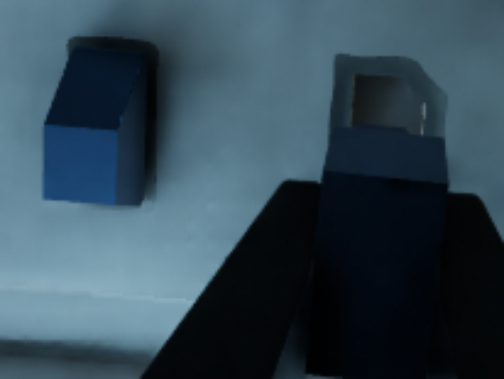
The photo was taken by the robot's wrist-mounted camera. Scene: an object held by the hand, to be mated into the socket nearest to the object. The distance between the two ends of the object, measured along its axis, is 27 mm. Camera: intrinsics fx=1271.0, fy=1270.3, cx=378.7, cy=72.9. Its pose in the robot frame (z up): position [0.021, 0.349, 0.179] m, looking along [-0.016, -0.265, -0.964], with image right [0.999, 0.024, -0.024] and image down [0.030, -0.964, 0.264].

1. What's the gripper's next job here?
Swing the object's rear end 3° away from the viewer, pivoting on its leading end. Shift the object 2 mm away from the viewer. Then slide it straight in.
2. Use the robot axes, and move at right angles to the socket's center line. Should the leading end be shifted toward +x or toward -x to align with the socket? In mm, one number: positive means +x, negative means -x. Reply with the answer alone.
0
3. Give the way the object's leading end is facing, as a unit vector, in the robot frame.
[0.00, -0.05, -1.00]
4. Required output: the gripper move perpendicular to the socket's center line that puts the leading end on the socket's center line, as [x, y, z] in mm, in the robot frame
[0.1, -1.8, 0.0]
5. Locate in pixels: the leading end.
x=381, y=194
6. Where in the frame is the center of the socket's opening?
x=385, y=142
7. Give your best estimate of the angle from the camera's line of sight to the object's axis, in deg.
18
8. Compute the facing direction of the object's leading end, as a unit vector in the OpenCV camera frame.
[0.03, -0.22, 0.98]
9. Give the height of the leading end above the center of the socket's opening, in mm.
25
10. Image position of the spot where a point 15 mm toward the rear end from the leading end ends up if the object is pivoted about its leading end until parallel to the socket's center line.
x=377, y=245
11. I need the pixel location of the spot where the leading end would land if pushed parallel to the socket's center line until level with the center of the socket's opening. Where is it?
x=385, y=129
